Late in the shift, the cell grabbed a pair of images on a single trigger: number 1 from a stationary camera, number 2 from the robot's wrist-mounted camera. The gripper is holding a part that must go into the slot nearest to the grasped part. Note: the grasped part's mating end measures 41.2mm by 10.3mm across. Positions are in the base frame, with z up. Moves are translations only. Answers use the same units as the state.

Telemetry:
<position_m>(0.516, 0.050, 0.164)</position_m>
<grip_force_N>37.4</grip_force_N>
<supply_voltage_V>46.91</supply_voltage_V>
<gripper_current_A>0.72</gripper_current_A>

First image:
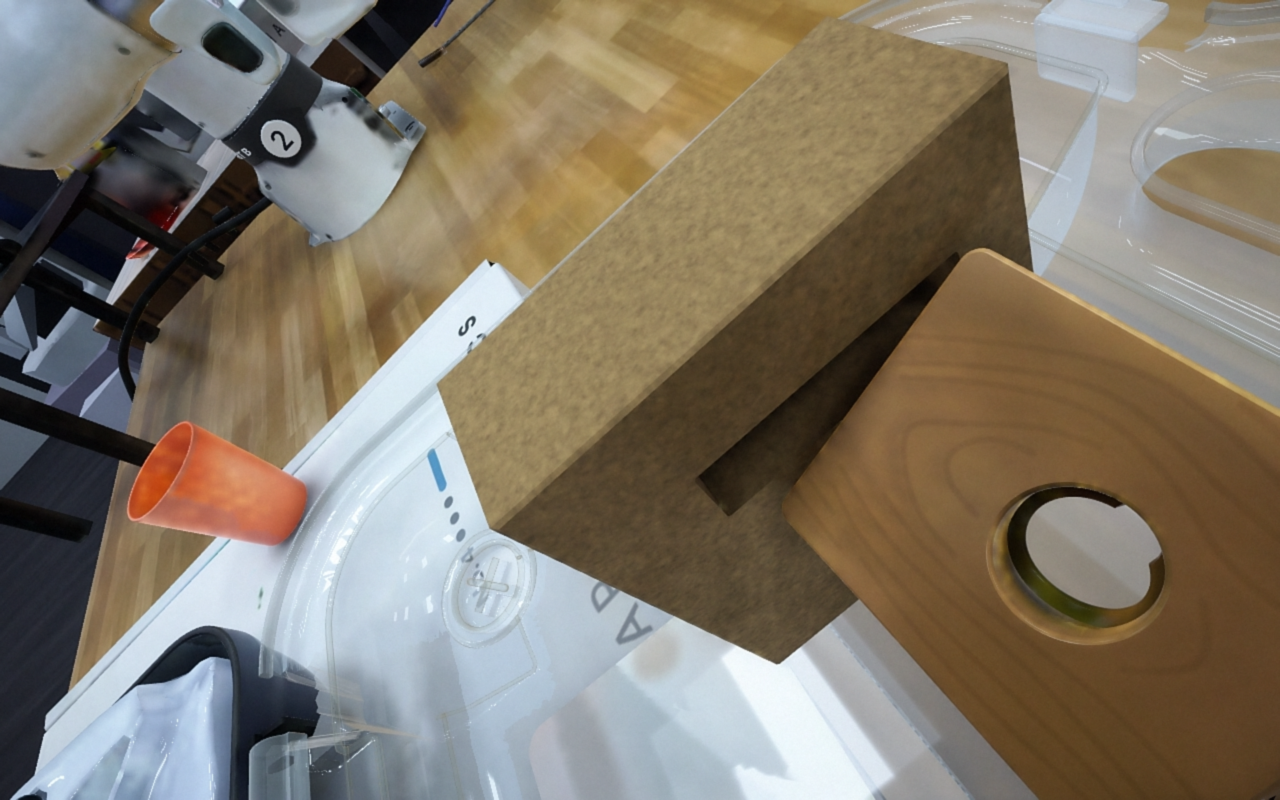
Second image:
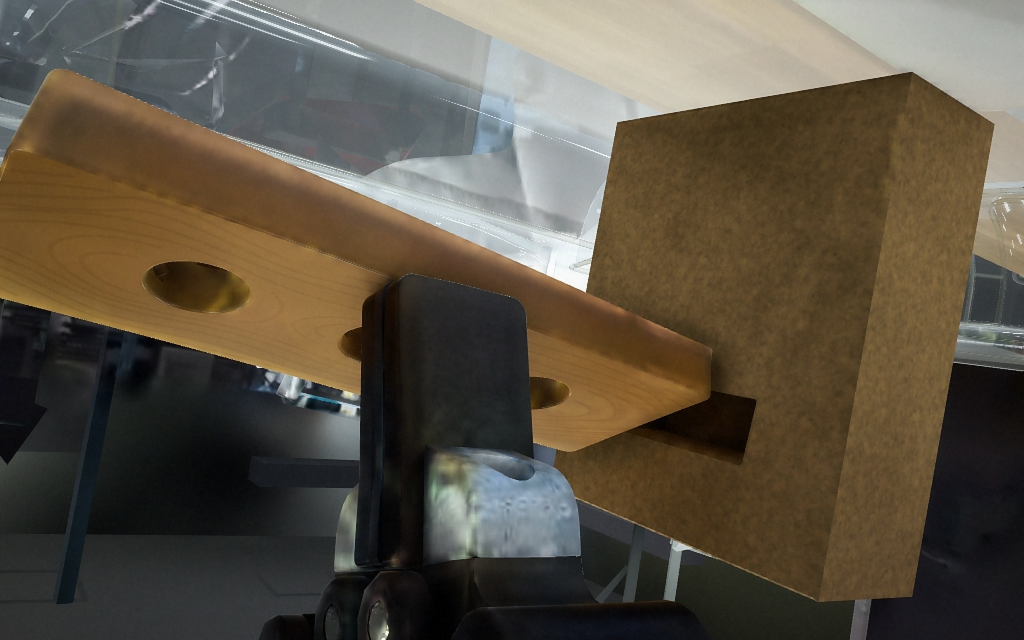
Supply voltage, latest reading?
46.91 V
